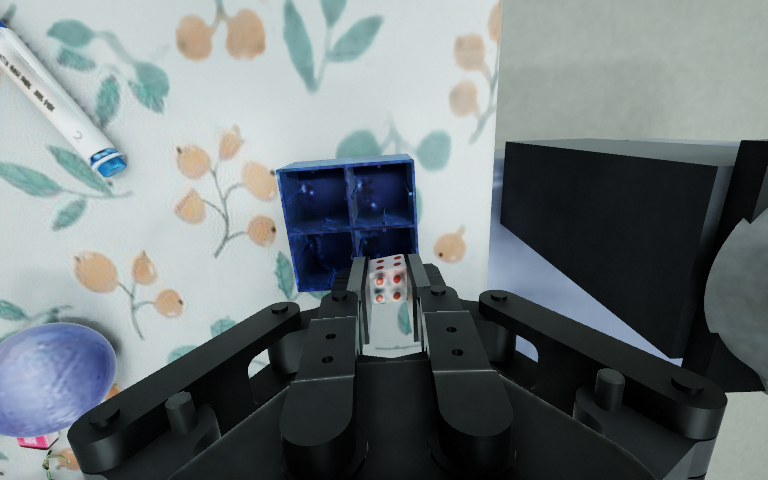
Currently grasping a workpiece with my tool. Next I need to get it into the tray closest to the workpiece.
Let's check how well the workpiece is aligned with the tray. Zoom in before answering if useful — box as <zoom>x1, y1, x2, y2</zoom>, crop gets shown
<zoom>340, 190, 470, 320</zoom>
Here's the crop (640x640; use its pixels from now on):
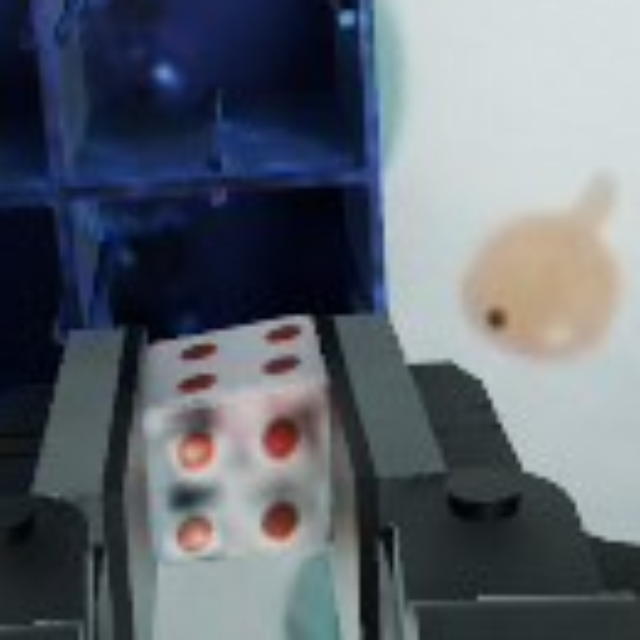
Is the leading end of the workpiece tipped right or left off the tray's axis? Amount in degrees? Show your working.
Leading end at [234, 400]
10 mm back along its center line: [238, 445]
If it were straight, that would be at [237, 444]
The difference has a component of 0.8 px right
At about 11.44 px/mm, that's 0.8 / 11.44 = 0.1 mm
Its rear end leans asin(0.1 / 10) = 1° that way, so its leading end points left
Final answer: 1° left
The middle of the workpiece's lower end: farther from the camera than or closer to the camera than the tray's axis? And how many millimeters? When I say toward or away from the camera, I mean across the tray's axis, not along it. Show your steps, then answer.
Leading end at [234, 400], tray at [228, 332]
Gap along the axis ≈ 11.9 mm
Pushed straight in, it lands at [232, 353]
Its miss has a component of 20.8 px farther from the camera
Scale that way ≈ 9.42 px/mm
Offset = 20.8 / 9.42 = 2.2 mm
Final answer: 2.2 mm farther
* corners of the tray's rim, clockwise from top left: [68, 203], [367, 182], [380, 455], [96, 475]
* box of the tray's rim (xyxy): [68, 182, 380, 475]
